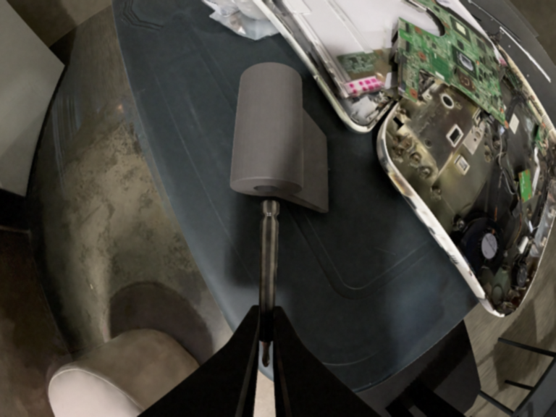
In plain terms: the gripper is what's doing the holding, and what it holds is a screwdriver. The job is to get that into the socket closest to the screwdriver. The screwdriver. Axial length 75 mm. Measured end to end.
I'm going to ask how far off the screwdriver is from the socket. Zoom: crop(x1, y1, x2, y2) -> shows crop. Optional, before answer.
crop(220, 180, 320, 280)
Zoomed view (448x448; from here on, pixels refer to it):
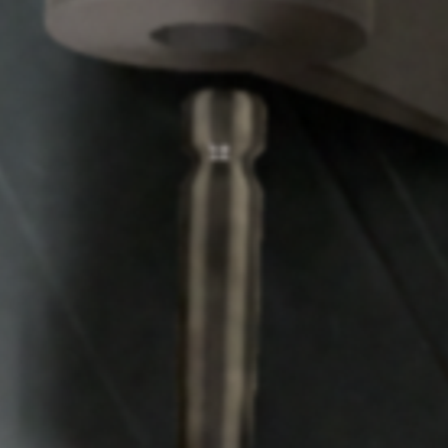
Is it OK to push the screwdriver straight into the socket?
Not yet. Tilt the screwdriver's back end 3° nearer to the camera, pivoting on its leading end. Shift the screwdriver 2 mm to the left and 4 mm nearer to the camera. Then slide it straight in.
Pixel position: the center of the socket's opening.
(207, 37)
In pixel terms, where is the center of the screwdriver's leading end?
(224, 94)
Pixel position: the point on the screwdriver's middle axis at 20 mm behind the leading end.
(217, 306)
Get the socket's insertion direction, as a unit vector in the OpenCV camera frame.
[0.03, -0.99, 0.16]
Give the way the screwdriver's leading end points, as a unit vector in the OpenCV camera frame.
[0.03, -0.99, 0.12]
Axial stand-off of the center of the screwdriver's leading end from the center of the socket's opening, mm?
5 mm
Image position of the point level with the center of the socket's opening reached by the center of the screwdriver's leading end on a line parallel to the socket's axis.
(225, 48)
